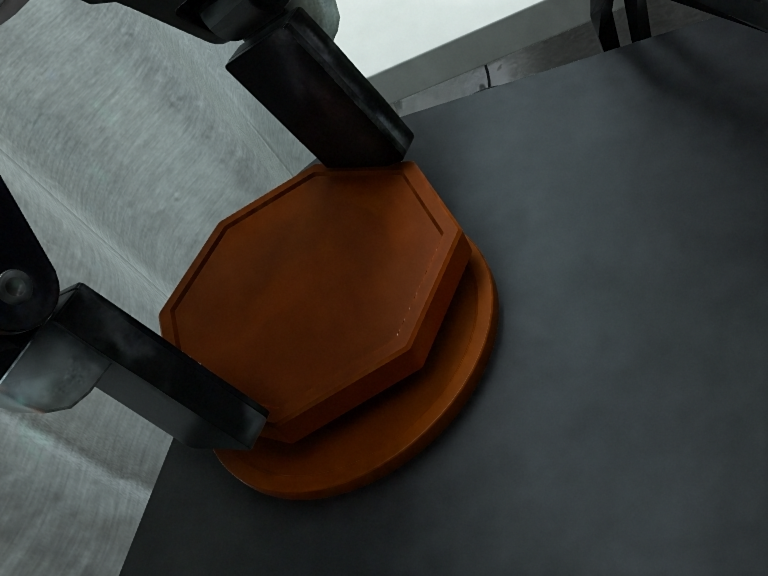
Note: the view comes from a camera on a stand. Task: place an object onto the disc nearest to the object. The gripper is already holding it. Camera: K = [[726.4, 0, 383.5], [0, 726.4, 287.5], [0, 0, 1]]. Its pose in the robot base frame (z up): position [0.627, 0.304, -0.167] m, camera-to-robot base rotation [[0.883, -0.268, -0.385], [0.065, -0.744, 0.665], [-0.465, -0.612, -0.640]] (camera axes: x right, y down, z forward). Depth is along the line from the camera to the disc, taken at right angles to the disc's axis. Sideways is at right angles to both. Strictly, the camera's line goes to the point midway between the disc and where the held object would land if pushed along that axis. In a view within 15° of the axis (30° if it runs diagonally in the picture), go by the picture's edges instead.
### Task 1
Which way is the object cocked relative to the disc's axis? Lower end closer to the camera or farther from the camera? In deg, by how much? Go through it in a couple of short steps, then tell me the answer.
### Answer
If it were straight, the object would be seen about 53° from end-on
It's seen about 49° from end-on
Its top leans 53 - 49 = 4° closer to the camera, so its lower end points farther from the camera
So: farther, 4°
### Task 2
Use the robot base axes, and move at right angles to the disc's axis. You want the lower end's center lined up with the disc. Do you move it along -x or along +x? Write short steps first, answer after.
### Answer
Move right ≈ -1.9 mm, along [0.80, 0.59, 0.00]
Move farther from the camera ≈ -8.5 mm, along [-0.59, 0.80, 0.00]
x: -1.9 × 0.8 + -8.5 × -0.59 = 3.5 mm
So: +x
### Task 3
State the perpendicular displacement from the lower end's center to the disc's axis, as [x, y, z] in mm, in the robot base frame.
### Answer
[3.5, -8.0, 0.0]
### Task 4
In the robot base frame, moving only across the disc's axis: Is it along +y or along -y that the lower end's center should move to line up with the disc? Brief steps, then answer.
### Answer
Move right ≈ -1.9 mm, along [0.80, 0.59, 0.00]
Move farther from the camera ≈ -8.5 mm, along [-0.59, 0.80, 0.00]
y: -1.9 × 0.59 + -8.5 × 0.8 = -7.9 mm
So: -y
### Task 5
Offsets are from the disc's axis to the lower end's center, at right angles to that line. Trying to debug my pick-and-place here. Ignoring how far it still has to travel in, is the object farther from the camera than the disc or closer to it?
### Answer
Farther
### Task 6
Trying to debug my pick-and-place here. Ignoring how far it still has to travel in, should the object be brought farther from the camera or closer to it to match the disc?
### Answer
Closer
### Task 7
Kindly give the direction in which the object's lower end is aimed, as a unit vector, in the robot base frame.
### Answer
[-0.08, 0.04, -1.00]
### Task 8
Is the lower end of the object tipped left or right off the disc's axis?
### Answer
left
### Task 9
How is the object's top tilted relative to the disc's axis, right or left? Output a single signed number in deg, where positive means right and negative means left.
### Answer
2
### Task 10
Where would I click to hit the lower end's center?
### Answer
(314, 295)
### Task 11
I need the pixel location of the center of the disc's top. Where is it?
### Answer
(338, 337)
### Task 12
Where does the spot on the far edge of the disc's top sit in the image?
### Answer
(278, 268)
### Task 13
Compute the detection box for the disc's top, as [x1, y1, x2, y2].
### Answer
[203, 215, 493, 491]
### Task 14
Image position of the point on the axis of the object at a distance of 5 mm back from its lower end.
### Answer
(302, 280)
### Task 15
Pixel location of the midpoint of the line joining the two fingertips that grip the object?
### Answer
(331, 295)
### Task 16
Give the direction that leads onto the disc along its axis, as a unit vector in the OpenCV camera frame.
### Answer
[0.46, 0.61, 0.64]
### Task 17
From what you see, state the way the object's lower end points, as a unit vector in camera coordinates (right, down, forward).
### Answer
[0.40, 0.60, 0.69]
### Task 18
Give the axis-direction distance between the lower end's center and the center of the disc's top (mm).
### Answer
5.7 mm
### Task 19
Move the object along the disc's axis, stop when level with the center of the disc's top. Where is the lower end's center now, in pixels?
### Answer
(328, 311)
